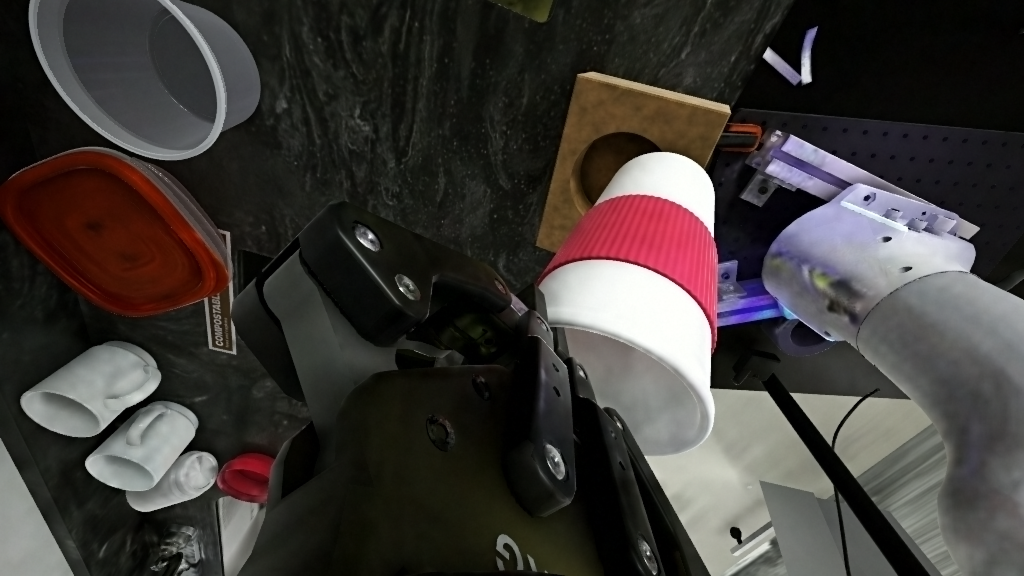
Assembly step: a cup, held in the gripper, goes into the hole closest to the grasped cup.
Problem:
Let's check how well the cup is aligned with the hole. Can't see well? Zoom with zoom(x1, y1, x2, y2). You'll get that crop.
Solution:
zoom(480, 100, 890, 510)
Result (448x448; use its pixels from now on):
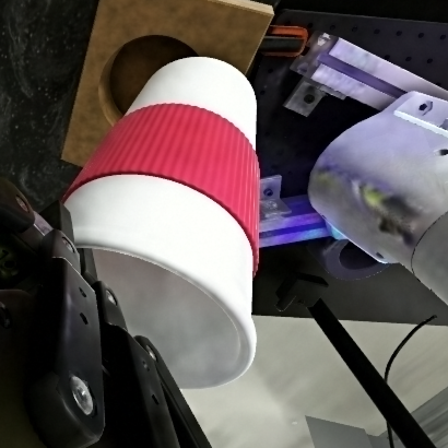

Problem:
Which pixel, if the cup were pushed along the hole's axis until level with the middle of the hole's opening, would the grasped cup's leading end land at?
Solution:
(198, 99)

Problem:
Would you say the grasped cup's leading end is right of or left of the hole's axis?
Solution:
Right

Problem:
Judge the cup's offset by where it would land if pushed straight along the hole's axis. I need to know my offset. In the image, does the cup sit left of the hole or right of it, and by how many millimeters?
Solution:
Right of it, 29 mm

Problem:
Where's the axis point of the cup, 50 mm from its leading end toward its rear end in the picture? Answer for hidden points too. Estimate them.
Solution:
(179, 155)

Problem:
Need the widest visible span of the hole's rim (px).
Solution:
112 px

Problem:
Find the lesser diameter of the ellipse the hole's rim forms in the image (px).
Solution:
108 px

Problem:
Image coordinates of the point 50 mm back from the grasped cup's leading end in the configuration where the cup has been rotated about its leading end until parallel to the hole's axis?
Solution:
(184, 136)

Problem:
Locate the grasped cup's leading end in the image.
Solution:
(195, 108)

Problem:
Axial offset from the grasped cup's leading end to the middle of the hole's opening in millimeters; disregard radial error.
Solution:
18 mm

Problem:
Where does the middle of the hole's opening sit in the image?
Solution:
(151, 92)

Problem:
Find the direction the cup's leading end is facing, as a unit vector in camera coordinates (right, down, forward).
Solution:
[0.42, -0.66, 0.63]

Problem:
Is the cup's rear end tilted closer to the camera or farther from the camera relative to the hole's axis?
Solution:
Farther

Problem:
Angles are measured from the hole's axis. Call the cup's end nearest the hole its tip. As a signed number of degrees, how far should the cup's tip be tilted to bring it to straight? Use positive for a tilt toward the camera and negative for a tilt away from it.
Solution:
-13.1°
